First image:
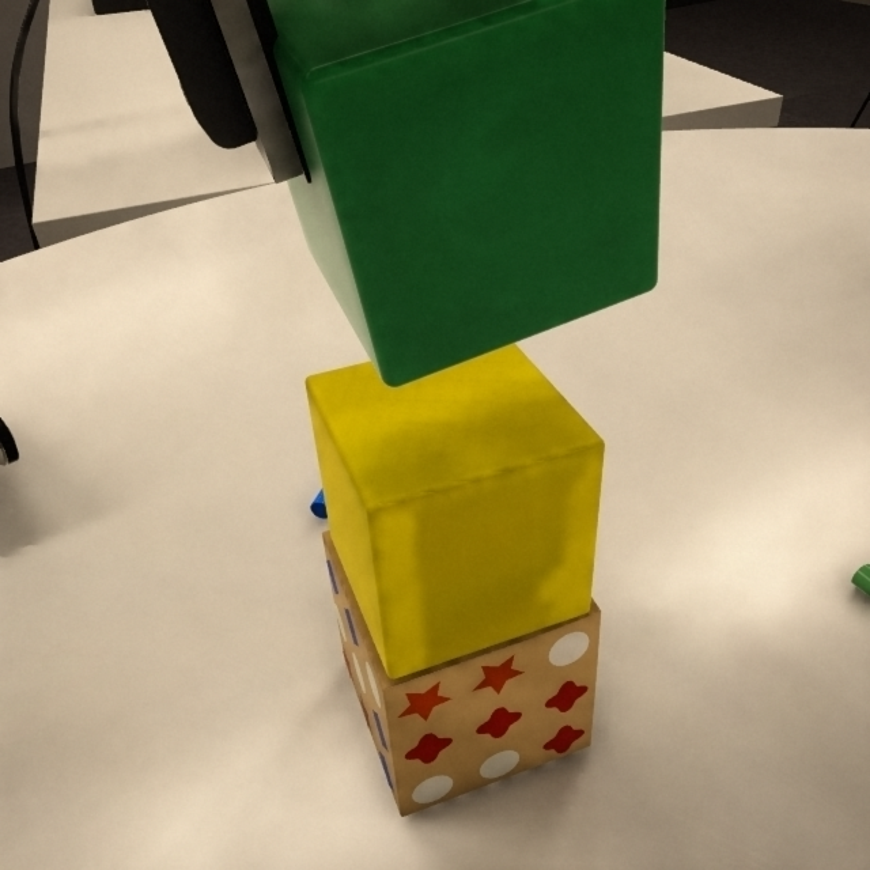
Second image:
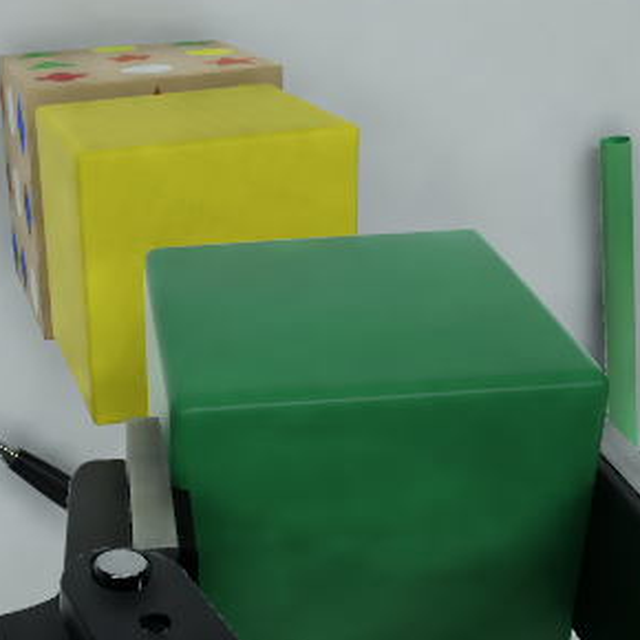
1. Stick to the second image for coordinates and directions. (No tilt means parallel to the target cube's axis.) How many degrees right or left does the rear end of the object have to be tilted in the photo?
8.4° right.

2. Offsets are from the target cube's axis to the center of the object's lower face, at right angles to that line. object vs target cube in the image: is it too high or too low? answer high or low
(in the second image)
low

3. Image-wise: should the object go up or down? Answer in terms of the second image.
Up

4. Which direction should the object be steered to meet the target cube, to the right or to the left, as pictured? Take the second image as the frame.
It should be steered to the left.

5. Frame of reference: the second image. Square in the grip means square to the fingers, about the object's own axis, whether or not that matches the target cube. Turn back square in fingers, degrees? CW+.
+1.6°

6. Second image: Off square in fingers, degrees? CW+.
-1.6°

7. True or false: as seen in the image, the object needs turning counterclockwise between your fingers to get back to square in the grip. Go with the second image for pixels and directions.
False

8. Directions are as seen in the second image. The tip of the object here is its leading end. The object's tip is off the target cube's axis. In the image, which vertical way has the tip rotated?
Up

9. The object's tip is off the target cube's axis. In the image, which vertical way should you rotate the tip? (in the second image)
Down

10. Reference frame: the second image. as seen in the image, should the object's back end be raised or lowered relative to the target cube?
it should be raised.
